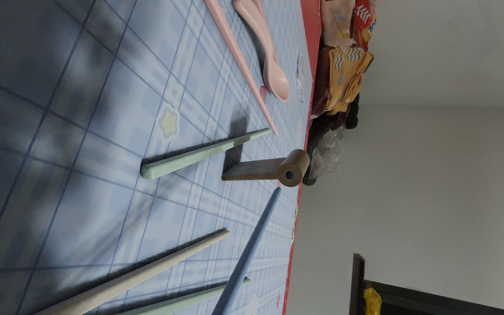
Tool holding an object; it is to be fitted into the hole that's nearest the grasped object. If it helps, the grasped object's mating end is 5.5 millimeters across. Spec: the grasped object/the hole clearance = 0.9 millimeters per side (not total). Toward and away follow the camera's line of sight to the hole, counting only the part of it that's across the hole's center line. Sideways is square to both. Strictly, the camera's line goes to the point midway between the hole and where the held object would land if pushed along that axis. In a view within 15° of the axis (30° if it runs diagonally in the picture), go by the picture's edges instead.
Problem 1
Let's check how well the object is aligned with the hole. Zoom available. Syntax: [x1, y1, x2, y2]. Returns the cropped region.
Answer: [220, 140, 320, 240]
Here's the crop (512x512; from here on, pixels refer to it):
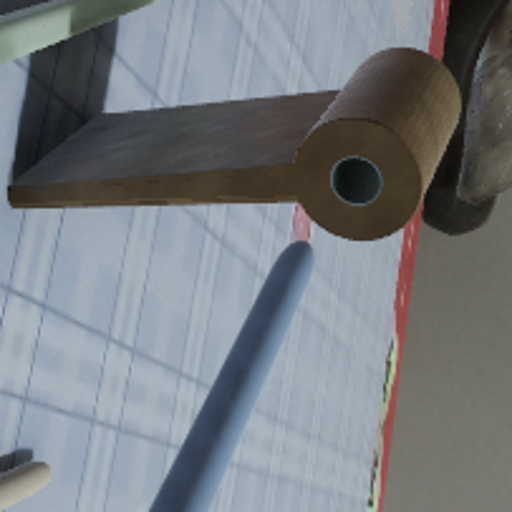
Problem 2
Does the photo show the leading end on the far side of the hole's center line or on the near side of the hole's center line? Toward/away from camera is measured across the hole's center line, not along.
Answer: Far side
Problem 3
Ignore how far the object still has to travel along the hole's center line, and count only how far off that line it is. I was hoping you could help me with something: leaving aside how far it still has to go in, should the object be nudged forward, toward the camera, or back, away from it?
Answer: forward
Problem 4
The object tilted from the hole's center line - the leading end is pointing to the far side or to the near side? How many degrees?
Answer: Near side, 10 deg
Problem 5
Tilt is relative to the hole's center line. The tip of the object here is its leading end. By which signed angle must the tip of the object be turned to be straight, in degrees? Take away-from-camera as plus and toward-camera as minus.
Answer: +10°
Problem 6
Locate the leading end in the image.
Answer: (305, 244)
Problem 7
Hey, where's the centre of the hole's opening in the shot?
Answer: (356, 181)
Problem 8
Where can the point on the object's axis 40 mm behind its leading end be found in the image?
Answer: (211, 443)
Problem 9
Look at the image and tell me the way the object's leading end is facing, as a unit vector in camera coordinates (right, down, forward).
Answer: [0.34, -0.47, 0.81]
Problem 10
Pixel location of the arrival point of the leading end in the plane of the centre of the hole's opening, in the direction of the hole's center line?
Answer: (341, 184)
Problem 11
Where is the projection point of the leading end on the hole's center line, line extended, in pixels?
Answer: (320, 240)
